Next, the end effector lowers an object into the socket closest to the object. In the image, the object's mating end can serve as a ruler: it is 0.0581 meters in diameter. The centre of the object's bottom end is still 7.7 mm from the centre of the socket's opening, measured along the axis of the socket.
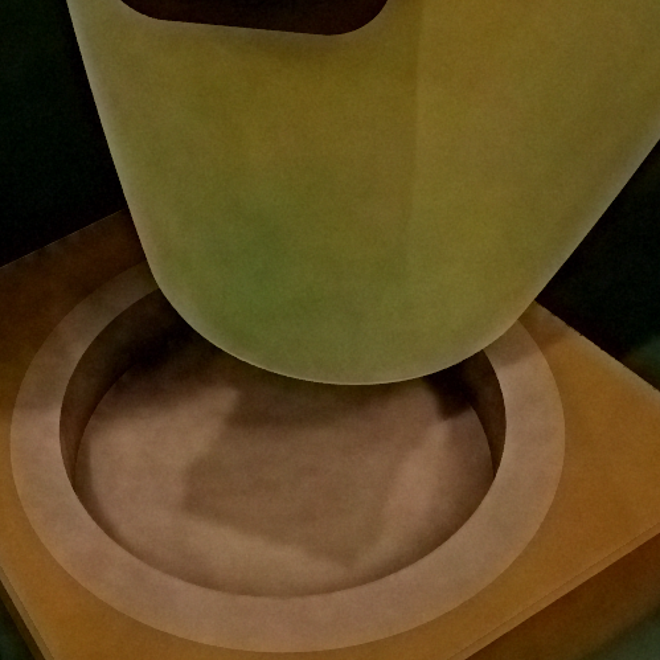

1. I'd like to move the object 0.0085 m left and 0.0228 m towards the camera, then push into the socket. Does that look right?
Not yet. Tilt the object's top 5.9° left and 2.3° away from the camera, pivoting on its leading end. Then make that move, and guide it straight in.
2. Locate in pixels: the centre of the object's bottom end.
(335, 246)
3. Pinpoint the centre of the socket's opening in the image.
(273, 403)
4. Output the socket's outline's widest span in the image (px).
446 px
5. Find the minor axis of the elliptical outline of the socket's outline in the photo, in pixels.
338 px
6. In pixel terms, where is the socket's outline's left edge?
(61, 405)
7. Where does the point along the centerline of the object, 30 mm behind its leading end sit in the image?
(366, 58)
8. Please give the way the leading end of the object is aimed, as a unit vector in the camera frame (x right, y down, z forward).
[0.05, 0.61, 0.79]
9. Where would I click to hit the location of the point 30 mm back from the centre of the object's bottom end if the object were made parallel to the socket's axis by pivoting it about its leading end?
(339, 53)
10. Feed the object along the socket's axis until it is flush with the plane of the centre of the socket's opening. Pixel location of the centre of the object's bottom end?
(334, 286)
